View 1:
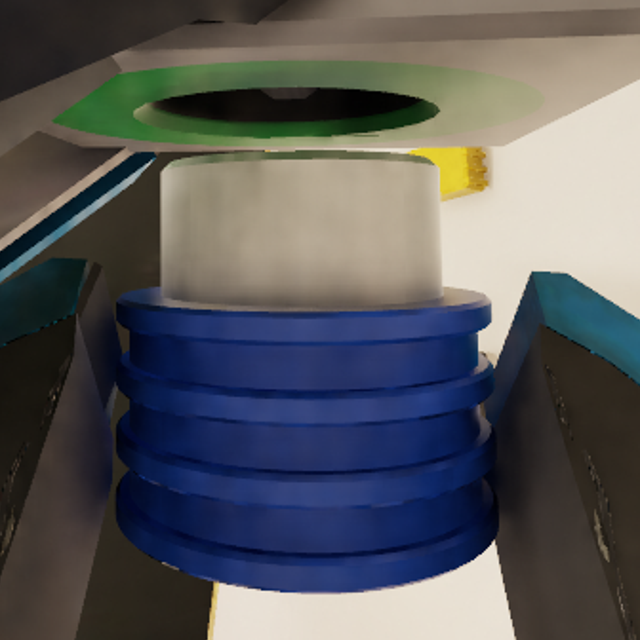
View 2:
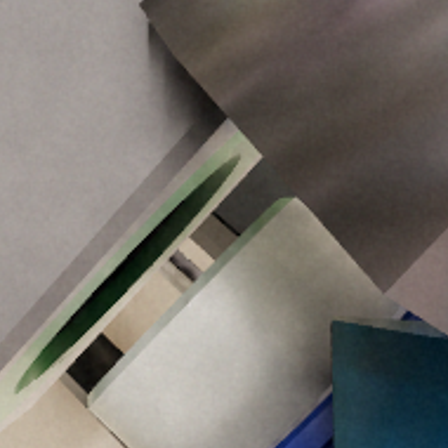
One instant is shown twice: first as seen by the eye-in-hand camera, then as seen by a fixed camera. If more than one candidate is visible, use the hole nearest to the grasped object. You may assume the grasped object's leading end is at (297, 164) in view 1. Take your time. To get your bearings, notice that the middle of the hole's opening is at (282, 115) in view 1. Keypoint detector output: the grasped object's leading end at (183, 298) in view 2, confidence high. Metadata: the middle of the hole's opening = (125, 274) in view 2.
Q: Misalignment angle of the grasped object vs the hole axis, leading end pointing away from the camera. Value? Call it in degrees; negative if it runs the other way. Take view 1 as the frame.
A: 0
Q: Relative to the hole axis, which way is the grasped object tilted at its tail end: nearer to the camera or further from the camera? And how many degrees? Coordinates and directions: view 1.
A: 0°
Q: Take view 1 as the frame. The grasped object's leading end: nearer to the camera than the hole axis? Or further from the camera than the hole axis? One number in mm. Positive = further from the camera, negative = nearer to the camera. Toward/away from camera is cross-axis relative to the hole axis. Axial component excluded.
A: -2
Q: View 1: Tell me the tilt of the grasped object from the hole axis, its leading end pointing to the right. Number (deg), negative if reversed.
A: 0
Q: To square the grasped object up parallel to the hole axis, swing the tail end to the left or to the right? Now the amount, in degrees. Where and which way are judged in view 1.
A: 0°
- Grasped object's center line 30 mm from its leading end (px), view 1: (301, 424)
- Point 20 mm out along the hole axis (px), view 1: (285, 282)
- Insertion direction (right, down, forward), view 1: [-0.01, -1.00, 0.08]
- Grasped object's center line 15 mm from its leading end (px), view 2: (296, 398)
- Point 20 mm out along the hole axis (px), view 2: (274, 405)
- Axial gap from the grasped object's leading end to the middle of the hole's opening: 6 mm
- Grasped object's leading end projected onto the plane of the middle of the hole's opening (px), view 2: (139, 260)
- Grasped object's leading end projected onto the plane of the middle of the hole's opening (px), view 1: (296, 112)
